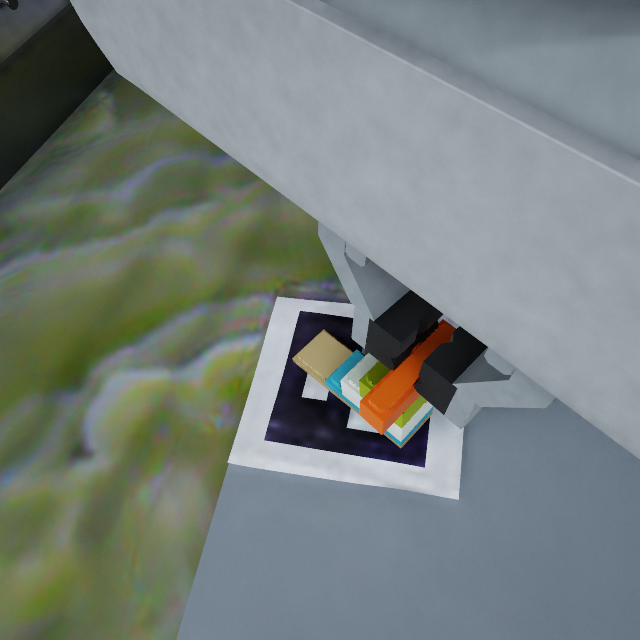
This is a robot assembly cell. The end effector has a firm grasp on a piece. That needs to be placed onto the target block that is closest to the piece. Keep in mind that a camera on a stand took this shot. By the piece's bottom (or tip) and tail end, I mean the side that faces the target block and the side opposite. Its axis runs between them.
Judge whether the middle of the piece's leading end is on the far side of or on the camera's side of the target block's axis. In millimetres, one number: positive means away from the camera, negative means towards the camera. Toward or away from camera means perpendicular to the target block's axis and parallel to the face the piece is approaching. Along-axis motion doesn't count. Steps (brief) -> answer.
Bottom at (411, 383), target block at (398, 374)
Gap along the axis ≈ 4.5 mm
Pushed straight on, it lands at (410, 391)
Its miss has a component of 15.2 px towards the camera
Scale that way ≈ 3.25 px/mm
Offset = 15.2 / 3.25 = 4.7 mm
Answer: -4.7

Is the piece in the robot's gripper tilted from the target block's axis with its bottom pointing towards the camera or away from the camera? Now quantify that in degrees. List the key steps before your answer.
Bottom at (411, 383)
10 mm back along its center line: (414, 367)
If it were straight, that would be at (413, 364)
The difference has a component of 2.6 px towards the camera
At about 3.52 px/mm, that's 2.6 / 3.52 = 0.7 mm
Its tail end leans asin(0.7 / 10) = 4° that way, so its bottom points away from the camera
Answer: 4° away

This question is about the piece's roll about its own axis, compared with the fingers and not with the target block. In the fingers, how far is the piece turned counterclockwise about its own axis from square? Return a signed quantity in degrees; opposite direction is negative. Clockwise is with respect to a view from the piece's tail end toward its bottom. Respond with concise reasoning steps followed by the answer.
Across its bottom, its midline runs from (400, 374) to (422, 393)
Square in the fingers, that would run from (400, 374) to (422, 393)
So it's rolled about 0°
Answer: 0

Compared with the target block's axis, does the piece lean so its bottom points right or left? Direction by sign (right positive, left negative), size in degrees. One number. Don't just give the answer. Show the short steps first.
Bottom at (411, 383)
10 mm back along its center line: (414, 367)
If it were straight, that would be at (413, 364)
The difference has a component of 2.1 px right
At about 4.1 px/mm, that's 2.1 / 4.1 = 0.5 mm
Its tail end leans asin(0.5 / 10) = 3° that way, so its bottom points left
Answer: -3

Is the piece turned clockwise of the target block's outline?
Yes.

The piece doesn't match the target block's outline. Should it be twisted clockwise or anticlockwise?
anticlockwise
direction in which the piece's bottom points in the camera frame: [0.06, 0.50, 0.86]
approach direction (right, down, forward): [0.10, 0.57, 0.82]
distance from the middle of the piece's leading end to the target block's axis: 5.9 mm
